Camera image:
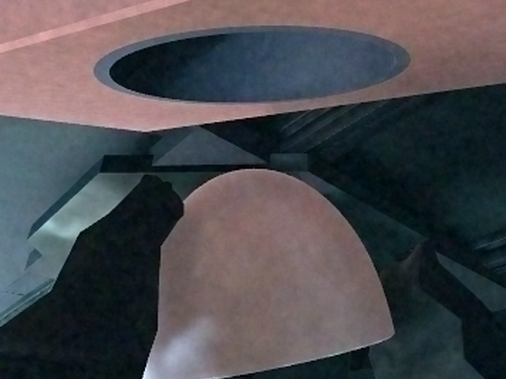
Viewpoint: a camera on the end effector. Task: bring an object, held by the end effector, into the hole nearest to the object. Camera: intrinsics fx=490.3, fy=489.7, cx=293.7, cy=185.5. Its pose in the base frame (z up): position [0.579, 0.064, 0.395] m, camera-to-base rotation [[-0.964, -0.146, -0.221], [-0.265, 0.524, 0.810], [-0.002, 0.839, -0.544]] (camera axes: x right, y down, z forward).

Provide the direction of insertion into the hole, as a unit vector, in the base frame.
[0.20, -0.50, -0.84]
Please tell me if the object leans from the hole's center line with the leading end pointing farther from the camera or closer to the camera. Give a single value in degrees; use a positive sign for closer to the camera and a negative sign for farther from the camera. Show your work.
If it were straight, the object would be seen about 88° from end-on
It's seen about 73° from end-on
Its rear end leans 88 - 73 = 15° closer to the camera, so its leading end points farther from the camera
=> -15
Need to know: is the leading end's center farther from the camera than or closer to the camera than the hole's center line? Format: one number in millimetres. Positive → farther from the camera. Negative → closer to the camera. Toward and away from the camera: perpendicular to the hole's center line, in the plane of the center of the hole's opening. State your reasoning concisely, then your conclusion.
Leading end at [241, 173], hole at [255, 76]
Gap along the axis ≈ 13.3 mm
Pushed straight in, it lands at [236, 93]
Its miss has a component of 15.7 px farther from the camera
Scale that way ≈ 1.42 px/mm
Offset = 15.7 / 1.42 = 11.1 mm
=> 11.1
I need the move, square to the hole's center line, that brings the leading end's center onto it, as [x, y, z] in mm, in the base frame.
[-1.4, -10.0, 5.6]
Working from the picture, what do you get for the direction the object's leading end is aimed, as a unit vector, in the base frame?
[0.26, -0.25, -0.93]
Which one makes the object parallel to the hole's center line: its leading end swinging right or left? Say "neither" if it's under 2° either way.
Right
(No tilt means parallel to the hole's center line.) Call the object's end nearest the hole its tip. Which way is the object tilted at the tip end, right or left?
Left
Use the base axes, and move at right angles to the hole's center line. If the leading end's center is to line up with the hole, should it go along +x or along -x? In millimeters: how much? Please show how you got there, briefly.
Move right ≈ 3.1 mm, along [-0.97, -0.22, -0.10]
Move farther from the camera ≈ -11.1 mm, along [-0.14, 0.84, -0.53]
x: 3.1 × -0.97 + -11.1 × -0.14 = -1.5 mm
=> -x, 1.5 mm
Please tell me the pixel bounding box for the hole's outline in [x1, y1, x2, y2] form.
[109, 31, 396, 102]
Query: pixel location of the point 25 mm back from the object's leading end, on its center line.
[266, 329]
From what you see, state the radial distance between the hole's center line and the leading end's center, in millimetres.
11.5 mm
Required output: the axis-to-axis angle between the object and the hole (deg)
15°
